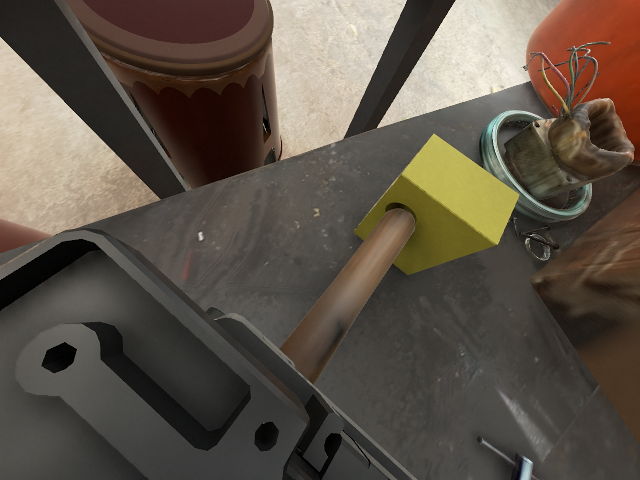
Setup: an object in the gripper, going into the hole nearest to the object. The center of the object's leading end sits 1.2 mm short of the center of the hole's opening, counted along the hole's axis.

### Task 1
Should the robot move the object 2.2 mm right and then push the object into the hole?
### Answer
No. That move goes the wrong way. Swing the object's back end 5 deg away from the camera, pivoting on its leading end. Move the object 2.2 mm left. Then guide it straight in.
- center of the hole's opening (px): (400, 215)
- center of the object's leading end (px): (402, 218)
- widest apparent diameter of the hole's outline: 34 px
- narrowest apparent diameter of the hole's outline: 21 px
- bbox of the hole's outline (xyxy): [385, 202, 416, 227]
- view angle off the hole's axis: 52 deg
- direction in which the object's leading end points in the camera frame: [0.61, -0.66, 0.44]
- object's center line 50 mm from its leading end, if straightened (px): (363, 273)
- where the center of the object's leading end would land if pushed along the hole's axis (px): (403, 216)
